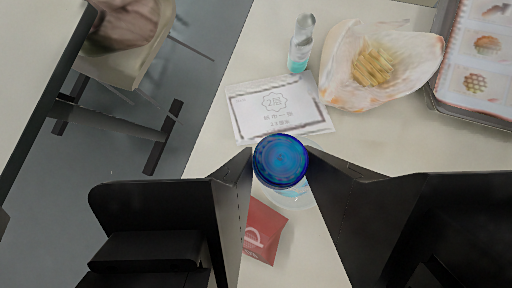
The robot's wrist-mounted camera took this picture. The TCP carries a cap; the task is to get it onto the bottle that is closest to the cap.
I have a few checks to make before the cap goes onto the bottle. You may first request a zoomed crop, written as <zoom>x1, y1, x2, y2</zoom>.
<zoom>210, 120, 370, 280</zoom>
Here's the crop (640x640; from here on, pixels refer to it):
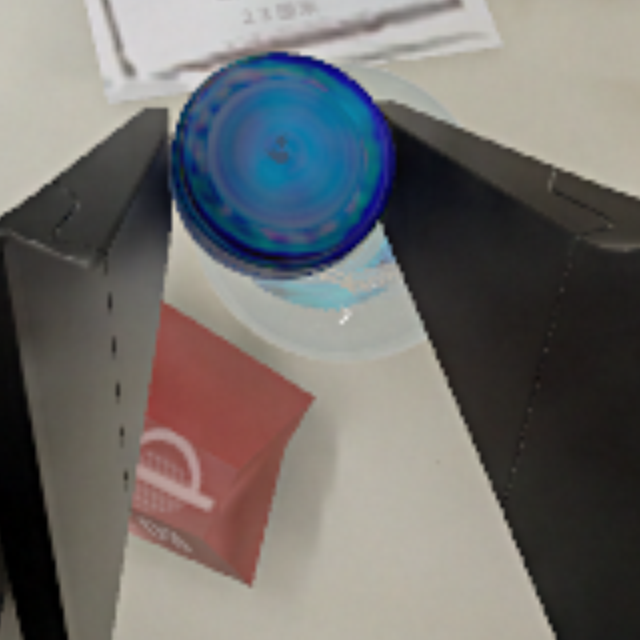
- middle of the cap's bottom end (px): (271, 177)
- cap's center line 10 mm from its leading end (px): (279, 161)
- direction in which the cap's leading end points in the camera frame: [0.01, 0.34, 0.94]
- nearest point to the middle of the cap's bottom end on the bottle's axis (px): (367, 210)
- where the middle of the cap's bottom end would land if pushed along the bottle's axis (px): (271, 177)
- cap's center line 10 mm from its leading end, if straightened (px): (272, 176)

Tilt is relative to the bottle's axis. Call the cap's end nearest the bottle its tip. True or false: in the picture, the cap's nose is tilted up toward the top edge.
False

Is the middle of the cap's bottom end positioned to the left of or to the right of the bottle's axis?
left

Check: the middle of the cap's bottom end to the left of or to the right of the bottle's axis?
left

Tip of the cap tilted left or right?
Left

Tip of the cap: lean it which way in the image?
Right

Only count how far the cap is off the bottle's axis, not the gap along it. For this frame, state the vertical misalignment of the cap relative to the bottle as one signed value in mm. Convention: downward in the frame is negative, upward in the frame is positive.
+5.3 mm

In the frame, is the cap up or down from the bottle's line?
It's up from the line in the frame.
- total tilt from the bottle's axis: 14°
